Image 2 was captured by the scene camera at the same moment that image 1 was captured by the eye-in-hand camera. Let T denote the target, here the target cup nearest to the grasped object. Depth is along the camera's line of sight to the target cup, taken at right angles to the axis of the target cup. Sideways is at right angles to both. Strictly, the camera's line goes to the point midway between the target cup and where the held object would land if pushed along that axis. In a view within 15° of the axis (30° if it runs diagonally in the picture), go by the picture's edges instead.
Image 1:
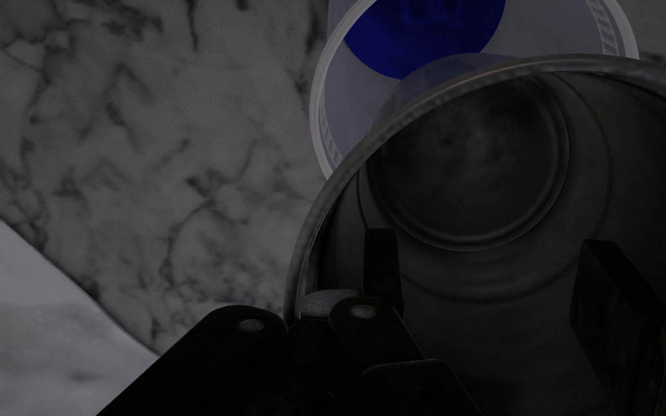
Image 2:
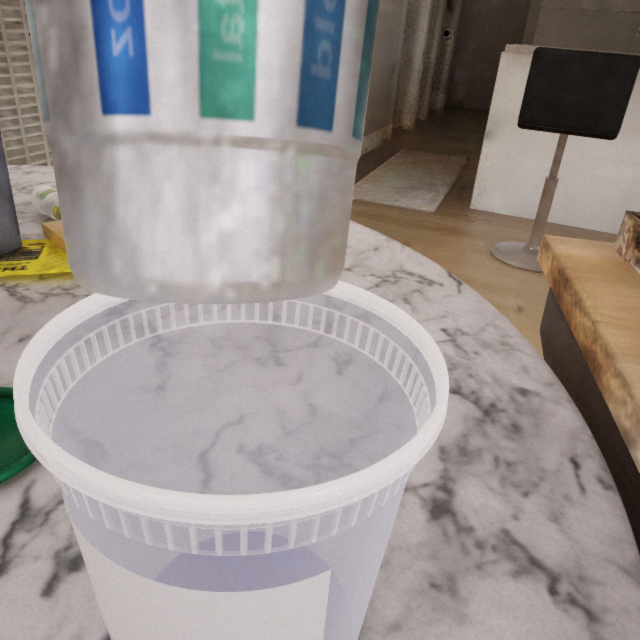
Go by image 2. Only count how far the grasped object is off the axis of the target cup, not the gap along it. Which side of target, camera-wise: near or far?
Near.
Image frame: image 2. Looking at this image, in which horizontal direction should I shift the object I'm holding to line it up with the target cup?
To the right.
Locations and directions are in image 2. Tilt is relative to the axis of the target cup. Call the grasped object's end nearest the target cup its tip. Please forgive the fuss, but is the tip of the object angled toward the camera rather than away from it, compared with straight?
Yes
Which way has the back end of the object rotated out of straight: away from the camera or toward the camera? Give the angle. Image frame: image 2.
Away from the camera, 15°
